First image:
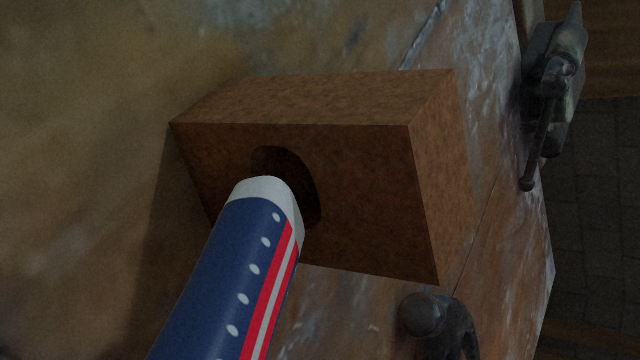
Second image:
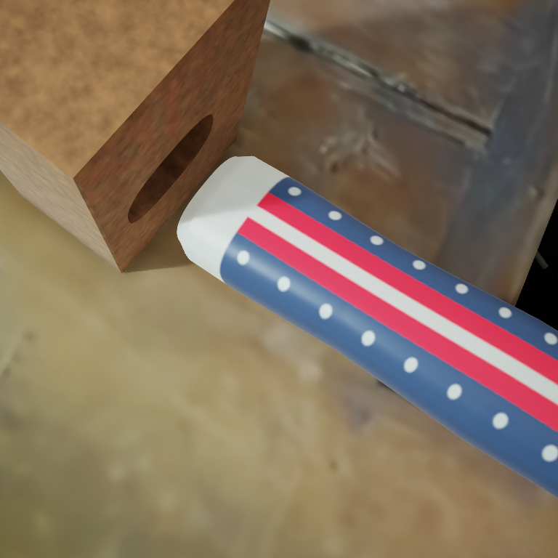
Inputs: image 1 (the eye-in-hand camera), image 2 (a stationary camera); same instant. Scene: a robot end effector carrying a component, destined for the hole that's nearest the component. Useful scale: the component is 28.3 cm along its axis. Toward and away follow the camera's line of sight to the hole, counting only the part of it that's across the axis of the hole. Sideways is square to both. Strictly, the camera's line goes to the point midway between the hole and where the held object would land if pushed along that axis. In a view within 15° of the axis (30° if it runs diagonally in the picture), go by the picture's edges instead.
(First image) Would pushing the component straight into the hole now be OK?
Not yet. Swing the component's rear end 13 deg to the left and 16 deg further from the camera, pivoting on its leading end. Move the component 3 mm further from the camera. Then slide it straight in.
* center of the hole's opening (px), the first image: (285, 188)
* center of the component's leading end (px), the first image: (272, 207)
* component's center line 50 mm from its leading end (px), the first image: (228, 314)
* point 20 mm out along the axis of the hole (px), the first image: (253, 221)
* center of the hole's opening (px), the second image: (171, 169)
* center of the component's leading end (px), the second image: (207, 199)
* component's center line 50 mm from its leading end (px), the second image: (371, 302)
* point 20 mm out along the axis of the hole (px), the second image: (231, 216)
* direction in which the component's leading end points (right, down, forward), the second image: [-0.80, -0.52, 0.31]
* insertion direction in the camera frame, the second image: [-0.79, -0.62, -0.03]
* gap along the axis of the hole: 13 mm
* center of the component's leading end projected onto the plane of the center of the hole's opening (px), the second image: (168, 168)
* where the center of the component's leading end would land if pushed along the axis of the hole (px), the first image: (292, 186)
